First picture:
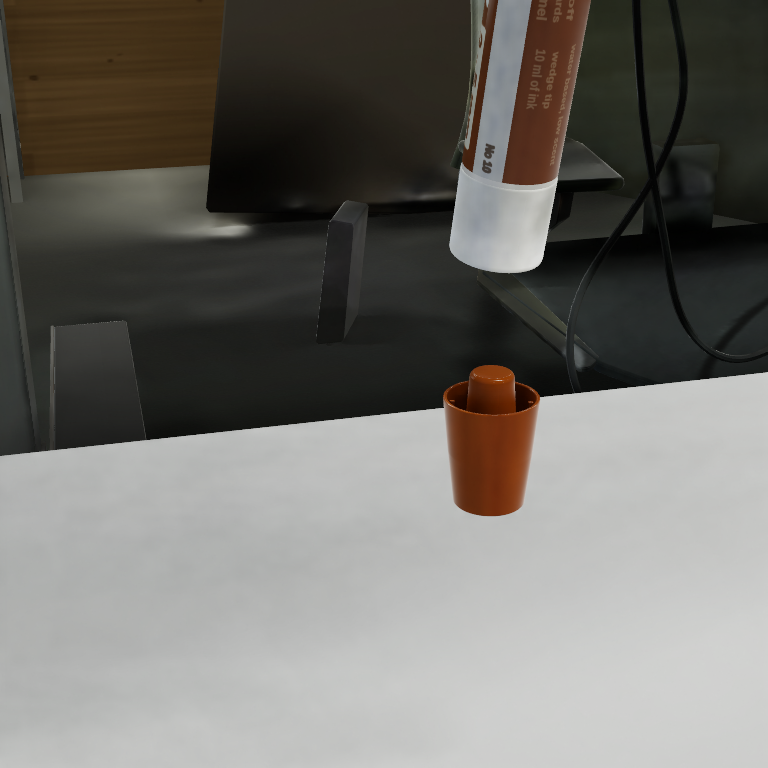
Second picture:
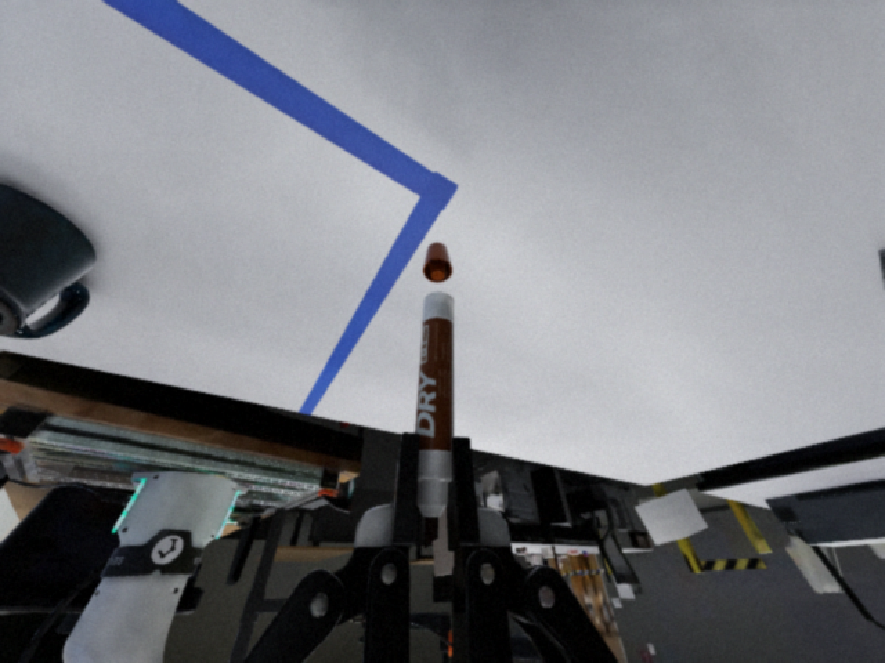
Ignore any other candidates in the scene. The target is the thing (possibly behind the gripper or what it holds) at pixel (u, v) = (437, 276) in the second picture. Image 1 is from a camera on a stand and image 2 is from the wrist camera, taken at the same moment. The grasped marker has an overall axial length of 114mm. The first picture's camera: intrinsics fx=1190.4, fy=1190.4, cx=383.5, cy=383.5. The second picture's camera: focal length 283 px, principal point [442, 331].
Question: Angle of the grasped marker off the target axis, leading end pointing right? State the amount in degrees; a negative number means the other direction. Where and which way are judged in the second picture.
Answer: 3
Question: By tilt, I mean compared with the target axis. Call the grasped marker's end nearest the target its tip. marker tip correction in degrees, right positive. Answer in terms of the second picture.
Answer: -3
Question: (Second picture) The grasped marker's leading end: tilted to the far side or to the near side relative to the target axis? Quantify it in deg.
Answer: near side, 11°
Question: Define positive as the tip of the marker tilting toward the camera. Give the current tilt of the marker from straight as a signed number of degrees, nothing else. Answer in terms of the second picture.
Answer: 11
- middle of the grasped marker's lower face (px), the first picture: [495, 252]
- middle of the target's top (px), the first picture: [492, 371]
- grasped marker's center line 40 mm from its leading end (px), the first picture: [530, 41]
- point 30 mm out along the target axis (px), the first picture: [496, 222]
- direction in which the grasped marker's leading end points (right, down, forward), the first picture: [-0.10, 0.85, 0.52]
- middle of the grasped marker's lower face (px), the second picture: [438, 301]
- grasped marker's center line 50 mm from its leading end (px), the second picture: [436, 383]
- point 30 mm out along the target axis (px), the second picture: [438, 308]
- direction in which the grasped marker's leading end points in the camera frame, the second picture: [0.02, -0.86, 0.51]
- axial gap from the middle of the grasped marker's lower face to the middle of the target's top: 24.1 mm
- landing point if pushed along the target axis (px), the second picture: [438, 275]
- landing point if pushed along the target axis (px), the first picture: [492, 371]
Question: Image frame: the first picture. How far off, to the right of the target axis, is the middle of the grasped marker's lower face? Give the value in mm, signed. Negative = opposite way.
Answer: 0.0
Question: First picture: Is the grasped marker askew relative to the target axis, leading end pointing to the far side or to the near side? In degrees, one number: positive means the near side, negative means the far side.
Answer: -9
